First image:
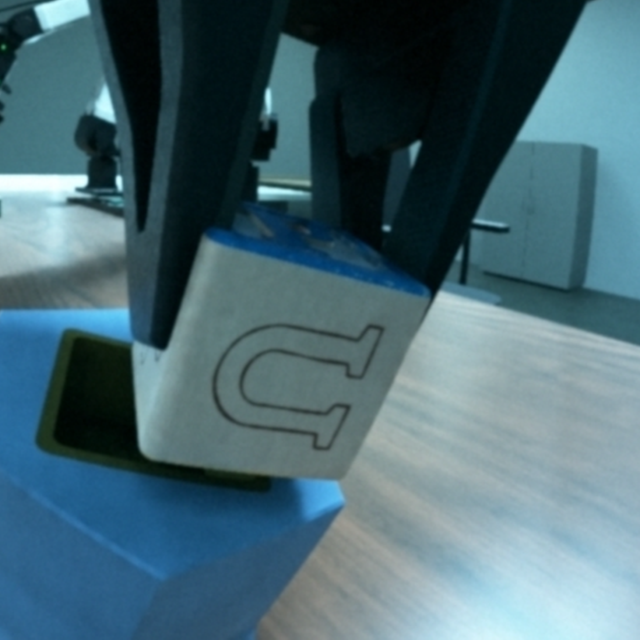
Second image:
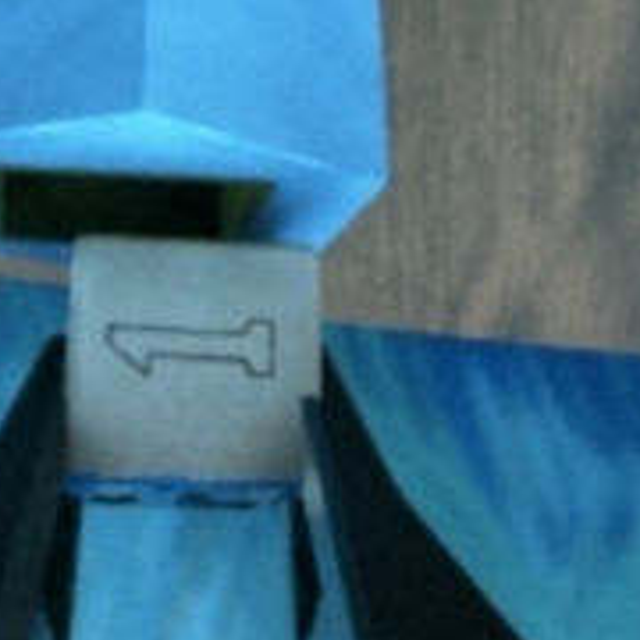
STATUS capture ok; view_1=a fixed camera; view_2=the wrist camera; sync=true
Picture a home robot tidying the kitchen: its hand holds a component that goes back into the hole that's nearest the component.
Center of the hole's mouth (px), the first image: x=155, y=402
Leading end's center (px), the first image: x=228, y=414
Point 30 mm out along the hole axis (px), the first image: x=212, y=241
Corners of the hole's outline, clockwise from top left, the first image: x=74, y=334, x=229, y=371, x=257, y=482, x=51, y=443
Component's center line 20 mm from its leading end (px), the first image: x=272, y=299
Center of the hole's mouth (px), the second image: x=118, y=213
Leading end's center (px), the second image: x=187, y=273
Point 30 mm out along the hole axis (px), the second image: x=109, y=445
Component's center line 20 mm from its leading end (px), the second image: x=183, y=419
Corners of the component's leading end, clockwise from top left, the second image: x=74, y=230, x=321, y=242, x=278, y=307, x=73, y=298
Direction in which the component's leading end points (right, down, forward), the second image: [0.04, -0.90, 0.43]
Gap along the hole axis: 0.0058 m
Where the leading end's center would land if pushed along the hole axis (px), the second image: x=187, y=232
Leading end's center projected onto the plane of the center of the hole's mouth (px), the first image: x=216, y=441
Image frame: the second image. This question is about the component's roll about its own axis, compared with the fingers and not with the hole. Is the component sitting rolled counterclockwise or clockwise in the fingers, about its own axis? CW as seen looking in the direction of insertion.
Clockwise
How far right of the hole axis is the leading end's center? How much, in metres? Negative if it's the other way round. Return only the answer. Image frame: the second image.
0.0094
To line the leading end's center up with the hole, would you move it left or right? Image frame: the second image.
Left
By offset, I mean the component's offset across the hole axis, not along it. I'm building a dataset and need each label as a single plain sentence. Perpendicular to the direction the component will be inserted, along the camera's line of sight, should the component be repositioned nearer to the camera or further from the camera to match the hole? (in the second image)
It should be repositioned nearer to the camera.
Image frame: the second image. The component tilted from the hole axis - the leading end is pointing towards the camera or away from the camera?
Away
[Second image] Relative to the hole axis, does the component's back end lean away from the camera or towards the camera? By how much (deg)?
4.2° towards
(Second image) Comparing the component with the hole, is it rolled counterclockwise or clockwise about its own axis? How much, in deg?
1.9° counterclockwise
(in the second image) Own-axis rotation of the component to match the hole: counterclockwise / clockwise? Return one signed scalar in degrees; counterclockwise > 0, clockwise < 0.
-1.9
